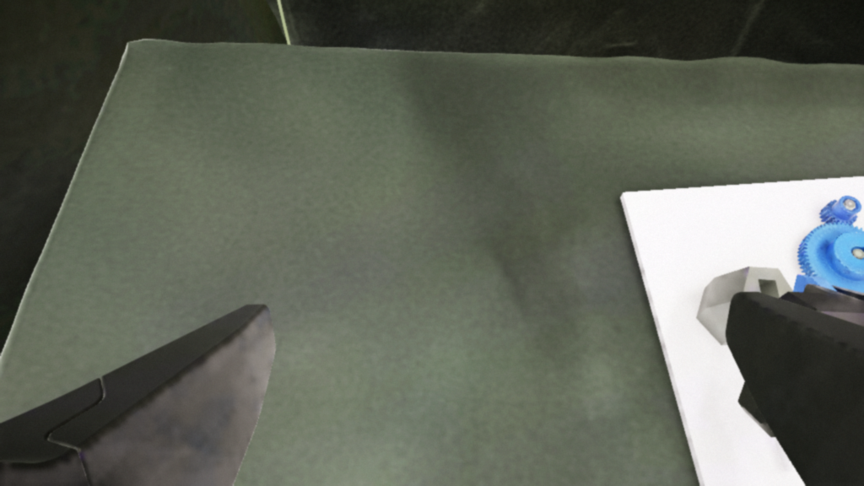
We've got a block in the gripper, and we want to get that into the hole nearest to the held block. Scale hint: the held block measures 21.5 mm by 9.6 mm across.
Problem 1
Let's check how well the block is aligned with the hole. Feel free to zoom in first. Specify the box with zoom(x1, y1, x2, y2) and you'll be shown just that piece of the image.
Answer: zoom(730, 260, 830, 360)
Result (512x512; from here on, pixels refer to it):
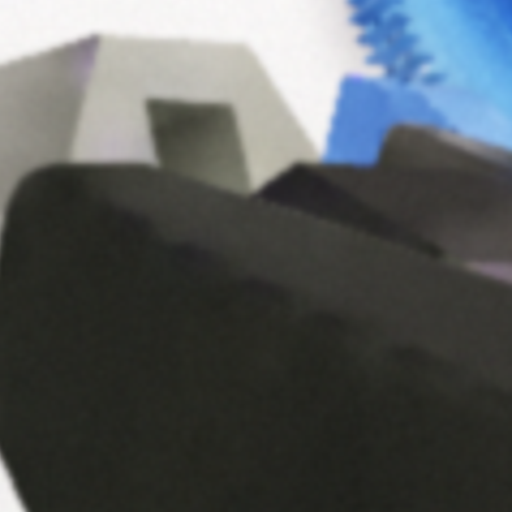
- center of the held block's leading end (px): [347, 150]
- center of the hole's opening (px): [212, 205]
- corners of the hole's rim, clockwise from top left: [143, 97], [233, 102], [281, 314], [189, 312]
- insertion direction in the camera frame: [-0.33, 0.30, 0.90]
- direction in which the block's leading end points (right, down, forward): [-0.17, -0.22, 0.96]
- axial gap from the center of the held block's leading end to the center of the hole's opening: 19.1 mm
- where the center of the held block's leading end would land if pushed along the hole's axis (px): [211, 184]
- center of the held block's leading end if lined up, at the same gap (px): [348, 171]
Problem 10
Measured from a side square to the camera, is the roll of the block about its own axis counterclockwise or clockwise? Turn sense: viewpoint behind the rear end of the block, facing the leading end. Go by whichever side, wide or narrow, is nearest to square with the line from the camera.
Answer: counterclockwise
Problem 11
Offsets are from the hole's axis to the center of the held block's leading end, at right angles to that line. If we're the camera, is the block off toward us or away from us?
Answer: away from us
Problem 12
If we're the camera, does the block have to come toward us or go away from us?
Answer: toward us
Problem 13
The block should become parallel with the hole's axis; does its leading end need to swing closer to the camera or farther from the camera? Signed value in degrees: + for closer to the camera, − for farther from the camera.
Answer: +16
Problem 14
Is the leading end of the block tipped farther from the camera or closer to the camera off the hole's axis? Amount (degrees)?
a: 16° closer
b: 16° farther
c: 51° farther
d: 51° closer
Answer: b
